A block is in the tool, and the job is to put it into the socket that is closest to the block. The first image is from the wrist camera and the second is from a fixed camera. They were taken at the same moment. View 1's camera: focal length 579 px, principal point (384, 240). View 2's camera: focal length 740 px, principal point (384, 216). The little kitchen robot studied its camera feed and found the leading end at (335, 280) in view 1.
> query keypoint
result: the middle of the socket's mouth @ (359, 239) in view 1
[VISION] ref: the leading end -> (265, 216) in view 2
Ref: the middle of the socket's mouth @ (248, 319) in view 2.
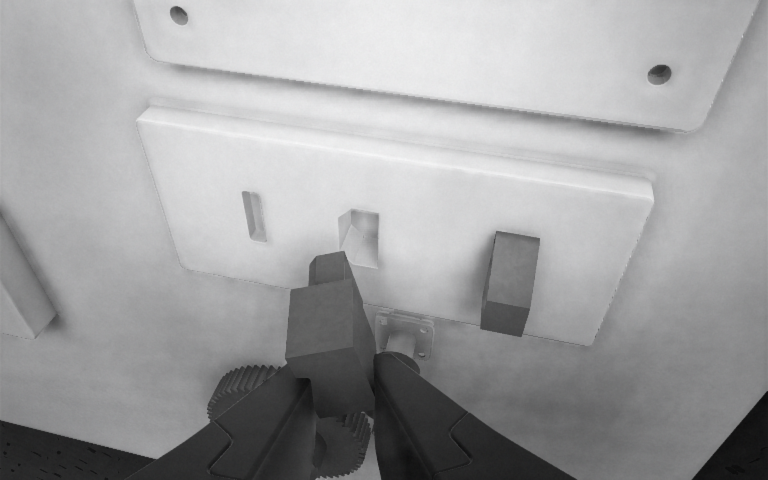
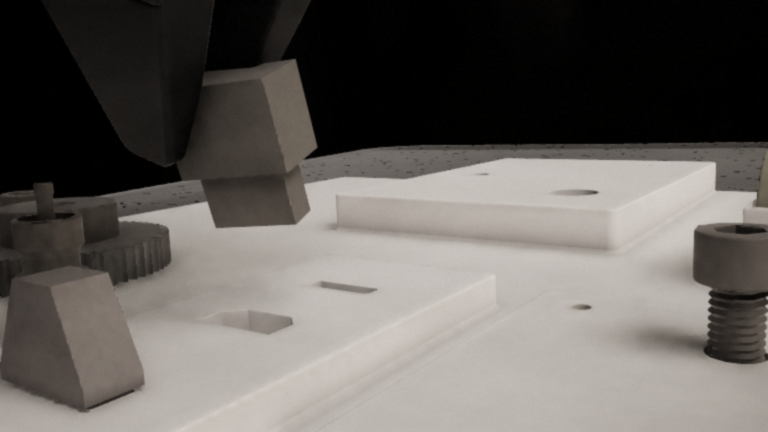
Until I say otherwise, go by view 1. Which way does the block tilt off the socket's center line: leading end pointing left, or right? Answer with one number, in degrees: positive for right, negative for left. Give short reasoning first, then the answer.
Leading end at (335, 280)
20 mm back along its center line: (335, 357)
If it were straight, that would be at (305, 354)
The difference has a component of 28.6 px right
At about 5.24 px/mm, that's 28.6 / 5.24 = 5.5 mm
Its rear end leans asin(5.5 / 20) = 16° that way, so its leading end points left
Answer: -16
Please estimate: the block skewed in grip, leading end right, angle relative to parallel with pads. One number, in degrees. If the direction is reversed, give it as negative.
0
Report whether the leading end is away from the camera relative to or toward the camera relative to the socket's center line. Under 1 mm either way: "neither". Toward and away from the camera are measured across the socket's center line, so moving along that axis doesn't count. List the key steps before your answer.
View 1: leading end at (335, 280), socket at (359, 239)
View 2: leading end at (265, 216), socket at (248, 319)
Let g be the gap along the axis, d the offset away from view 1's camera, and s the offset to the right in view 1
s ≈ -1.6 mm
In view 1 it looks 10.0 mm out along the axis: 0.71 g + 0.7 d + 0.01 s = 10.0
In view 2 it looks 18.0 mm out along the axis: 0.96 g + 0.25 d - 0.13 s = 18.0
Solving: g = 20.1 mm, d = -6.1 mm
Answer: Toward
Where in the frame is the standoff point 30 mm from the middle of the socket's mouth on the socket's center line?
(322, 333)
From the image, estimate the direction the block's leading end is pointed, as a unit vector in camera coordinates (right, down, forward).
[-0.06, -0.69, 0.72]
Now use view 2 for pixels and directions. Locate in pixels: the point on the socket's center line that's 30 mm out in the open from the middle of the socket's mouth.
(237, 161)
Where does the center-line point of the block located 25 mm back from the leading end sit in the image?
(226, 81)
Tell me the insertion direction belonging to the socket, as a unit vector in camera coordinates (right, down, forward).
[0.04, 0.99, 0.16]
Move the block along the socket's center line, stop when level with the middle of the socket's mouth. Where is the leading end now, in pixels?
(272, 324)
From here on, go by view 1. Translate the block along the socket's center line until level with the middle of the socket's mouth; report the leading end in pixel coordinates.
(360, 220)
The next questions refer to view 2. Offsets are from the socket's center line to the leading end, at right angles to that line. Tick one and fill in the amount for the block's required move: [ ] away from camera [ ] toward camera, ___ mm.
Away from camera, 4.5 mm
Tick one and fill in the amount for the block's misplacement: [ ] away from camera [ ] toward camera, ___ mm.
Toward camera, 4.5 mm
